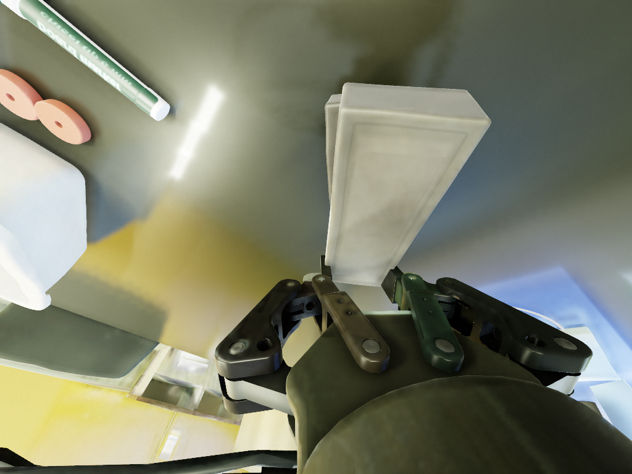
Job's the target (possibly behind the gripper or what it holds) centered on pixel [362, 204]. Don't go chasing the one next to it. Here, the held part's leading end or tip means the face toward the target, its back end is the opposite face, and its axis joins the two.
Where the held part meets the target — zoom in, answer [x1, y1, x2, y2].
[210, 0, 580, 370]
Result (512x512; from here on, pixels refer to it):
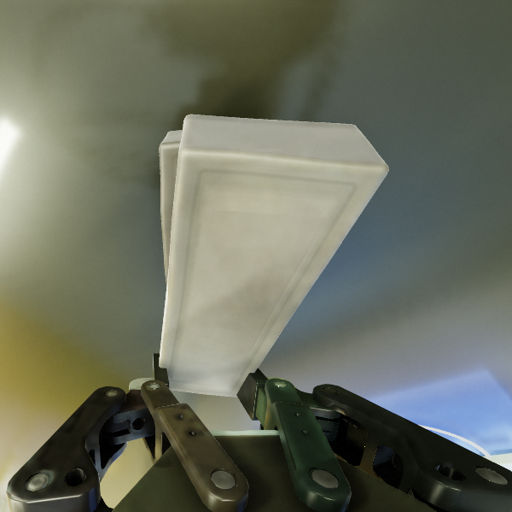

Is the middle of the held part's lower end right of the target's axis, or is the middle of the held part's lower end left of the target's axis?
Right

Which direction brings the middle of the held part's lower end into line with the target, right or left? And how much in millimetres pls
Left, 4.1 mm

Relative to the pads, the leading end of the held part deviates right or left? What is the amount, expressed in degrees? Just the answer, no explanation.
Right, 7.0°

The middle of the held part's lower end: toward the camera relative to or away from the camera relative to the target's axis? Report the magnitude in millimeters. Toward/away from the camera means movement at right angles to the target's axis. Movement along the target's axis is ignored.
Toward, 11.4 mm

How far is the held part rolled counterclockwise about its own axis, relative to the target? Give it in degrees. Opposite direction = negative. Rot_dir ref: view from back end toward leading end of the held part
-8.1

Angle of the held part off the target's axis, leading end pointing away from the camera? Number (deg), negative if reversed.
-8.1

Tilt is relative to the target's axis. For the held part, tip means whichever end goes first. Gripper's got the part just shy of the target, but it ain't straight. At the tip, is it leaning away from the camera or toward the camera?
Toward

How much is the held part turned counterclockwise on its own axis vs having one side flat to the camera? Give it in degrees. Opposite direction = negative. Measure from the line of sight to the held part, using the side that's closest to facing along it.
-15.1

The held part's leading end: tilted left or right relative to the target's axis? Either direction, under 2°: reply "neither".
neither

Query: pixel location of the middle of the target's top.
(210, 283)

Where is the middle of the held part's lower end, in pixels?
(219, 283)

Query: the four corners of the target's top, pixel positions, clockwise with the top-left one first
(154, 144), (290, 132), (242, 363), (170, 359)

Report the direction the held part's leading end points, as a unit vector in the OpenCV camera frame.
[0.11, -0.79, 0.60]

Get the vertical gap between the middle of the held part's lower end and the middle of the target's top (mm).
16.3 mm

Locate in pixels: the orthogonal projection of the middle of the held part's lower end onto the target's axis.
(210, 303)

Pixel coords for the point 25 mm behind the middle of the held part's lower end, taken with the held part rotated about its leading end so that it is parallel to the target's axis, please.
(220, 320)

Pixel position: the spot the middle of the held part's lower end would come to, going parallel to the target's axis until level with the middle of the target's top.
(218, 264)
